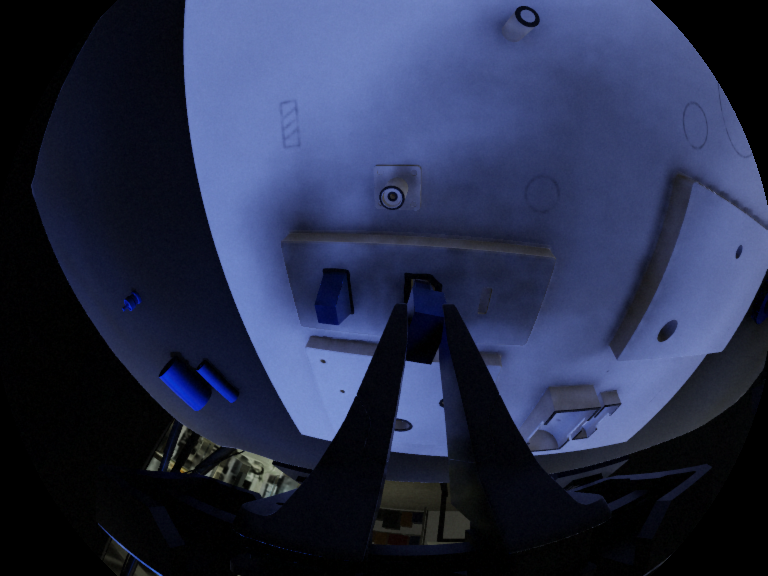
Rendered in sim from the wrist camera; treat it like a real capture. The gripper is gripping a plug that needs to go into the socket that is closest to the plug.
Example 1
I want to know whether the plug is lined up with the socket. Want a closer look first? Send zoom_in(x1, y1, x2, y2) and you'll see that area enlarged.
zoom_in(380, 240, 510, 370)
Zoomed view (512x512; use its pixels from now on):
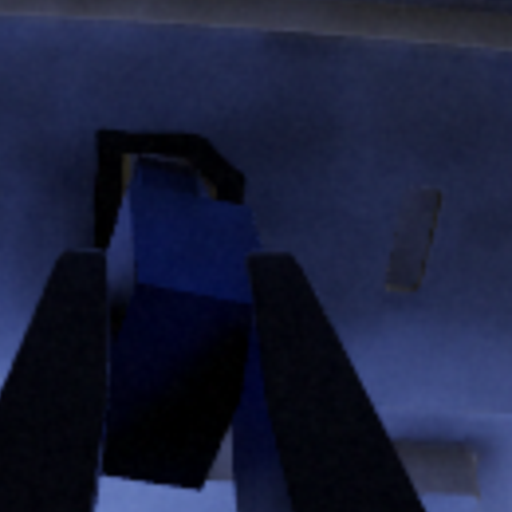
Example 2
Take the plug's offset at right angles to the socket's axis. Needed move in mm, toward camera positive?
-1.6 mm
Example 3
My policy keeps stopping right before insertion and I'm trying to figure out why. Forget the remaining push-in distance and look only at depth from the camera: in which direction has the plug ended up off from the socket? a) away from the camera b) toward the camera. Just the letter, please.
b
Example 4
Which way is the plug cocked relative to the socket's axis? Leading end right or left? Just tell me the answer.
left
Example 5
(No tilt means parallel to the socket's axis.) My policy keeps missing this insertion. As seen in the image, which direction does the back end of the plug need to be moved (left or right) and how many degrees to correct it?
Left, 6 degrees
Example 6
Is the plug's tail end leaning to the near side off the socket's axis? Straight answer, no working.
yes
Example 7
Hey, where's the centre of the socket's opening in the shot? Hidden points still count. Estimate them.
(163, 229)
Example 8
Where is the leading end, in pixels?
(154, 231)
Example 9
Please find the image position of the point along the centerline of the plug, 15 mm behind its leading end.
(163, 314)
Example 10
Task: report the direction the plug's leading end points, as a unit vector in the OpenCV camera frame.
[0.05, -0.49, 0.87]
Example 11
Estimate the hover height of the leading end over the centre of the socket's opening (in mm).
2.7
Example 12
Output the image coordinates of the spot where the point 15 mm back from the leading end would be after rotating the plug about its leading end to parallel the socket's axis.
(144, 325)
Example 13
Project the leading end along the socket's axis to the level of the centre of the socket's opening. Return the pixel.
(155, 216)
